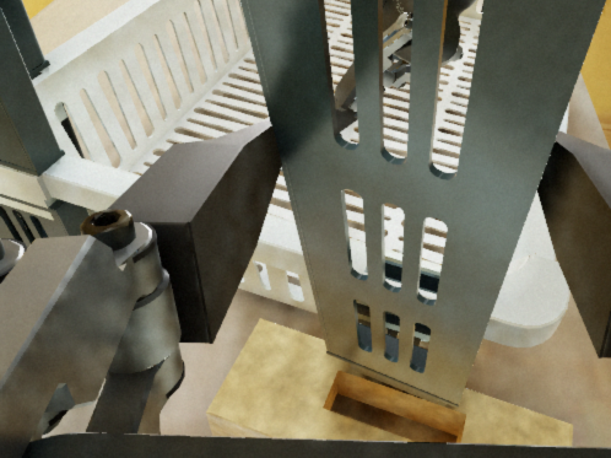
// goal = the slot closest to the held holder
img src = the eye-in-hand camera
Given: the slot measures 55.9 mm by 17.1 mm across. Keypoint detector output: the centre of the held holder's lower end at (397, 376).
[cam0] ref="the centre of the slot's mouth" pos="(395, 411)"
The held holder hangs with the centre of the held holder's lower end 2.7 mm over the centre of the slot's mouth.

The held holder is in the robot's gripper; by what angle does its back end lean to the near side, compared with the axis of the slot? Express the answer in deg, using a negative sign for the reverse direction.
11
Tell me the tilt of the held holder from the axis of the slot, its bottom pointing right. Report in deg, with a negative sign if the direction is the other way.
3
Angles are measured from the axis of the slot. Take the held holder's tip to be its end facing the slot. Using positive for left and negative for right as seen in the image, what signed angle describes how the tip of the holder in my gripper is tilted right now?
-3°
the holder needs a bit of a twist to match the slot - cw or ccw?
ccw
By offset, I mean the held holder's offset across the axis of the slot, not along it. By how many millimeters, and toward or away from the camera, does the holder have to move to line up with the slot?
13 mm toward the camera.
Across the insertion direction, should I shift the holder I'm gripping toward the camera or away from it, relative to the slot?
I should shift it toward the camera.
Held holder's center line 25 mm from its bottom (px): (397, 355)
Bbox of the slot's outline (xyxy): [322, 369, 466, 457]
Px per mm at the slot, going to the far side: 2.5
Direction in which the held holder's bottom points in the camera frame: [-0.01, 0.63, 0.78]
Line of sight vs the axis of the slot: 25°
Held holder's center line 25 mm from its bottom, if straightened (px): (403, 344)
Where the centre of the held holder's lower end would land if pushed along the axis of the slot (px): (396, 379)
